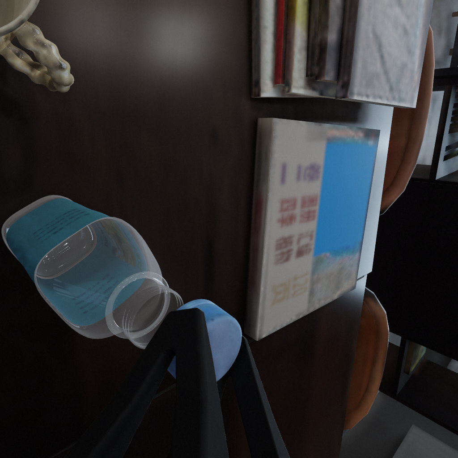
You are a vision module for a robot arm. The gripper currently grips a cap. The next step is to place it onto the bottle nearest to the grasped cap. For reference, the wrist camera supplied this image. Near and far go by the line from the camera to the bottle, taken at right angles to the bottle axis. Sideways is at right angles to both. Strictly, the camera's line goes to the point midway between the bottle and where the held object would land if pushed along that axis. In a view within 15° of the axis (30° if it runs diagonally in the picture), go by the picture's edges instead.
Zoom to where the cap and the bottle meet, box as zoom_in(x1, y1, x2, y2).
zoom_in(110, 260, 240, 390)
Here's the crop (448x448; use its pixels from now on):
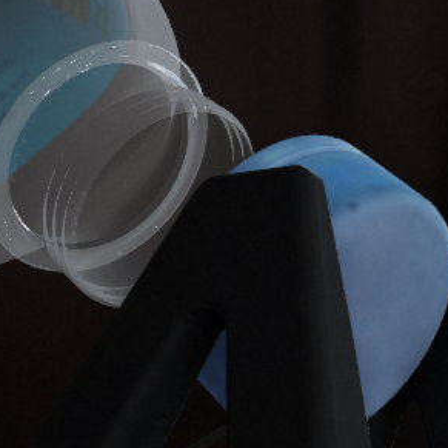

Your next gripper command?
Tilt the cap's tail end 4° up in the image, pivoting on its leading end. Move the cap 3.2 mm down in the image and 5.3 mm closer to the camera. Then guide it straight on.

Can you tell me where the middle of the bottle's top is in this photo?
(169, 207)

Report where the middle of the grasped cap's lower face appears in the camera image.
(274, 253)

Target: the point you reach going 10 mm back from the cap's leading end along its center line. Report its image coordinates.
(325, 298)

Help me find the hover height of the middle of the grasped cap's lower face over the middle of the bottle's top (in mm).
13.8

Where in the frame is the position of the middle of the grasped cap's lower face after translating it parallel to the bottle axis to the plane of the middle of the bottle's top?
(209, 205)

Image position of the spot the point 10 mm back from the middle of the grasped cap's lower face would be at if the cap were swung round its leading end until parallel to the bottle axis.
(328, 293)

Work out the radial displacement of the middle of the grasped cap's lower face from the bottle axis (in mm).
6.2
